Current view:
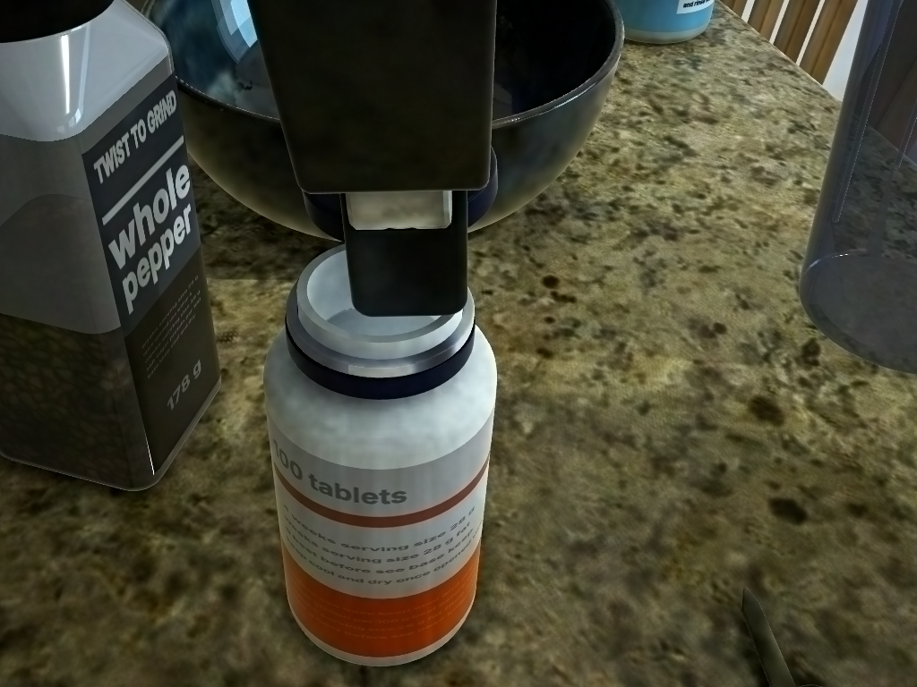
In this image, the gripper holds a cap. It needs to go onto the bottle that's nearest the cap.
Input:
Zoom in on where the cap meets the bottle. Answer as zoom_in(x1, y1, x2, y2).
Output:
zoom_in(210, 30, 530, 350)
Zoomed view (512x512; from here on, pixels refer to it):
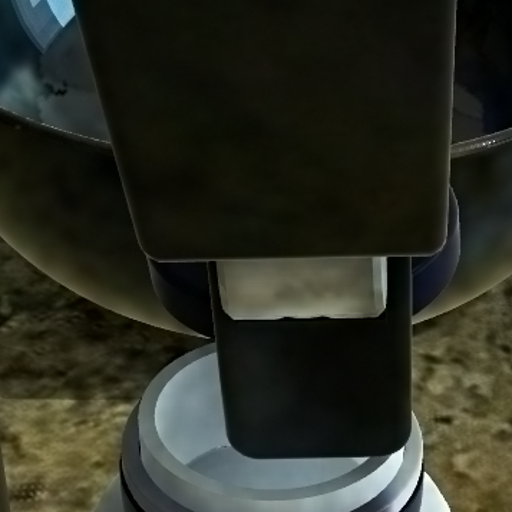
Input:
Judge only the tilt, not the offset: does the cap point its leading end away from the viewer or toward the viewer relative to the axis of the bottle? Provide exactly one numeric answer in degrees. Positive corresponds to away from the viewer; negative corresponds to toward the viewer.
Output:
1
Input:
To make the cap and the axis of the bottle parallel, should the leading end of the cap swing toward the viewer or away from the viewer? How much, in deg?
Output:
1 degree toward
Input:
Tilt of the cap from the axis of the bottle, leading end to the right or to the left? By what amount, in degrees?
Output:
7 degrees right
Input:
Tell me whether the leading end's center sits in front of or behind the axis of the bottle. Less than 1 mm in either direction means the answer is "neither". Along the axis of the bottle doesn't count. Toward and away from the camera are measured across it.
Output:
behind
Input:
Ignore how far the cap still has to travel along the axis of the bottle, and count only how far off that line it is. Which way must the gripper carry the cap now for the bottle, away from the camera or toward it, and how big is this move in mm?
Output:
Toward the camera, 13.9 mm.
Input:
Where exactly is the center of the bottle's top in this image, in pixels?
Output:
(272, 412)
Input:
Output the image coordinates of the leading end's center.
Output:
(305, 257)
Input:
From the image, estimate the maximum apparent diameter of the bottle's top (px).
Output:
268
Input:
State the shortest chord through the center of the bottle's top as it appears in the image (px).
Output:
166
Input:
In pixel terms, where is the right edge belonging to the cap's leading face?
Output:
(460, 244)
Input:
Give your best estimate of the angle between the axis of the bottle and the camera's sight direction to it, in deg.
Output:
52
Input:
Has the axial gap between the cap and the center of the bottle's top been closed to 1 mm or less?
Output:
no
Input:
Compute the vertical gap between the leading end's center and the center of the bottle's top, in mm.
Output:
13.8
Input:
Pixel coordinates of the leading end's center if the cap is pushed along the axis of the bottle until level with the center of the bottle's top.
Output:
(304, 346)
